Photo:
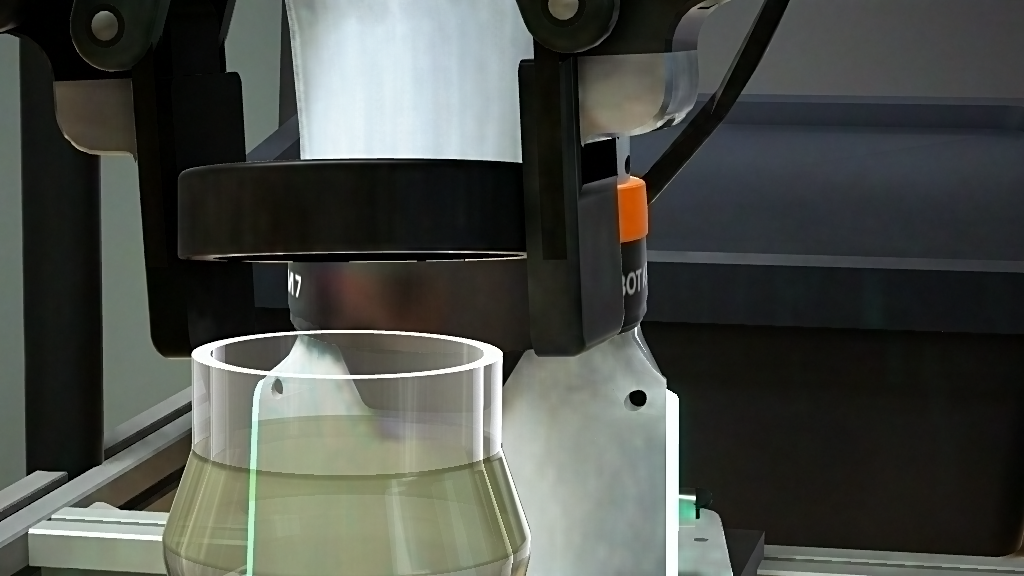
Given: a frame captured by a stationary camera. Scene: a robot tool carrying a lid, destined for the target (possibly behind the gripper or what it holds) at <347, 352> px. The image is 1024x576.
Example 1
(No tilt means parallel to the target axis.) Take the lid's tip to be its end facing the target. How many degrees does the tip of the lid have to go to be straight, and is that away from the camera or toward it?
8°, away from the camera
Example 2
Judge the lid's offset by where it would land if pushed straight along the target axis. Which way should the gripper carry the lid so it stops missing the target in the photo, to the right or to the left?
It should carry it to the left.
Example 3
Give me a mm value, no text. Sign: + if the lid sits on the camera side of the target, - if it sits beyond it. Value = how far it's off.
-6
